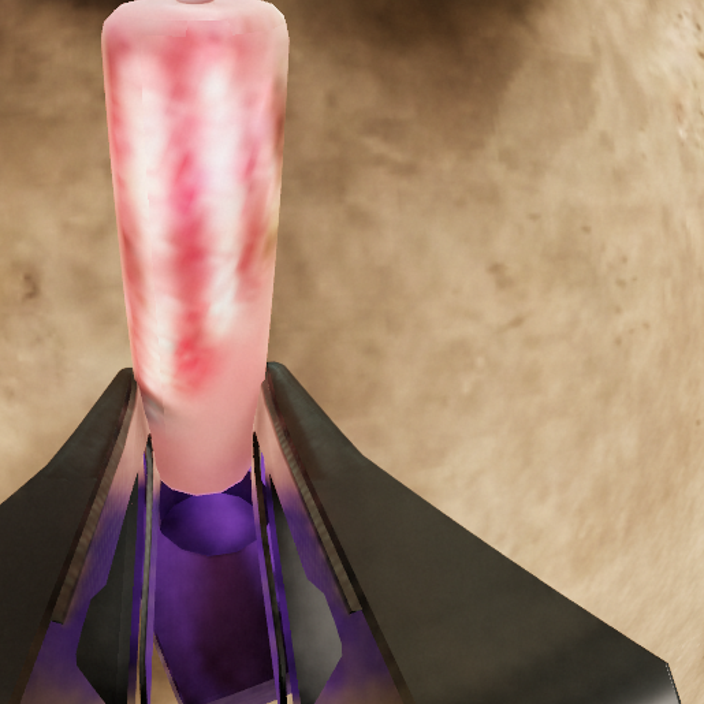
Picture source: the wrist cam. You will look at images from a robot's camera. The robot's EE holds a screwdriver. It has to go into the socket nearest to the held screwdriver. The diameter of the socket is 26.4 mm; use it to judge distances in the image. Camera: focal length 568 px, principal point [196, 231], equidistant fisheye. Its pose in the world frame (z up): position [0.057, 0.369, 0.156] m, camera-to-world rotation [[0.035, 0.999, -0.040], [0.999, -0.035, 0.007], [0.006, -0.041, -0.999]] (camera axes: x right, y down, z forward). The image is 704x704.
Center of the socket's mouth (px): [213, 505]
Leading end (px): [200, 455]
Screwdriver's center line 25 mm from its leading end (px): [199, 370]
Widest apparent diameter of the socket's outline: 119 px
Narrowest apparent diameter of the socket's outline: 93 px
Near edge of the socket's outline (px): [214, 556]
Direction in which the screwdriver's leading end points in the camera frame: [0.01, 0.84, 0.54]
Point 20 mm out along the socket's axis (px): [212, 449]

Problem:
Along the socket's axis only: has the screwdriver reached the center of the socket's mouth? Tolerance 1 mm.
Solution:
No
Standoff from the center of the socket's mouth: 18 mm
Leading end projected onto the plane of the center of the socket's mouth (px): [202, 506]

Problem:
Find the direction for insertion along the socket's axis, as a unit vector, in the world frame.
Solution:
[0.86, 0.00, -0.50]

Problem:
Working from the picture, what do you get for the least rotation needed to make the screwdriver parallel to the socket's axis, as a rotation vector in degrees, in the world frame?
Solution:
[0, -4, 1]

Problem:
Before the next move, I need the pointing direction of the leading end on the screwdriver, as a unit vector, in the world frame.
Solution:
[0.82, -0.01, -0.57]

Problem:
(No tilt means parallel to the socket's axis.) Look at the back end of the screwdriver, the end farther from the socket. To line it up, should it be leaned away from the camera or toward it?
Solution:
Away

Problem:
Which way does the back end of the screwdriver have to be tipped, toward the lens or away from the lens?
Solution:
Away from the lens

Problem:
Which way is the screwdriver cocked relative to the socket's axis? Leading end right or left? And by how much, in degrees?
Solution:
1 degree left
